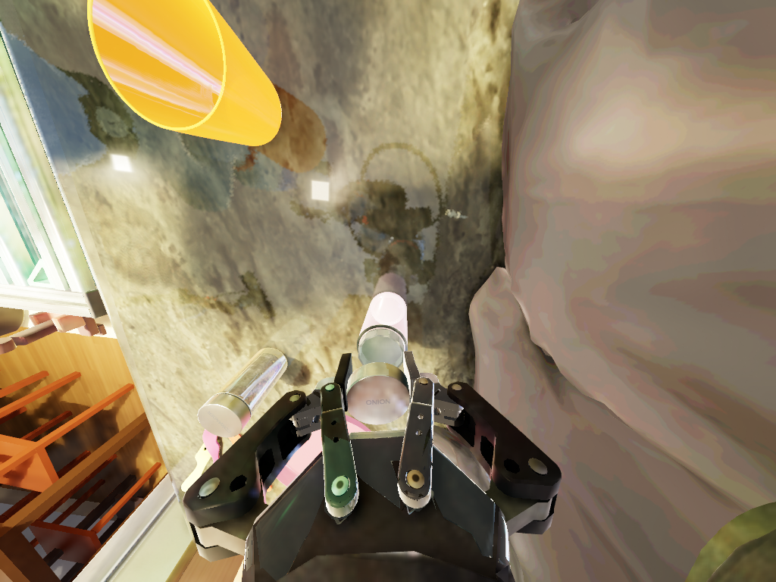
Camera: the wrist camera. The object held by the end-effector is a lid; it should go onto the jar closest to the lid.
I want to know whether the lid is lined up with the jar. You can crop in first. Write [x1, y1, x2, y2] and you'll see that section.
[310, 270, 450, 410]
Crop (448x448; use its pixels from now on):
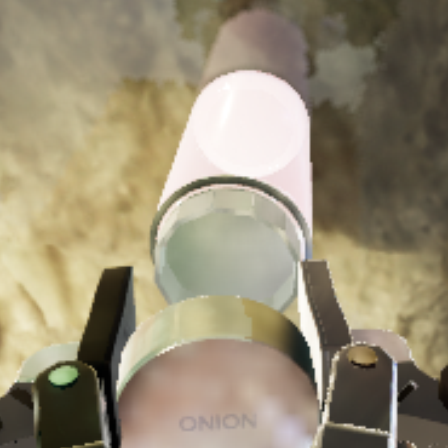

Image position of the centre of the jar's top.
(226, 272)

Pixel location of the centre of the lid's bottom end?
(216, 374)

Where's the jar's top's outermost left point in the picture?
(152, 260)

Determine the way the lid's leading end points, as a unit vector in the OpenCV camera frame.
[-0.05, -0.35, 0.94]

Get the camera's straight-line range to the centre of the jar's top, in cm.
18.7 cm

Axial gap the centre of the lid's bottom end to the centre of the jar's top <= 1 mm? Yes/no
No

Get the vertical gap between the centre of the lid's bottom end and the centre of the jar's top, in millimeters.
24 mm

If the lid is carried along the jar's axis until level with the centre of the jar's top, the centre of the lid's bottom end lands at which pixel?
(226, 304)

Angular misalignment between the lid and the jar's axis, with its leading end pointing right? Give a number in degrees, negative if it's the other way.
-7

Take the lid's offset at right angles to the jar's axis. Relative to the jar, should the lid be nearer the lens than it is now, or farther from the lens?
Nearer

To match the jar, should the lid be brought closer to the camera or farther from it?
Closer
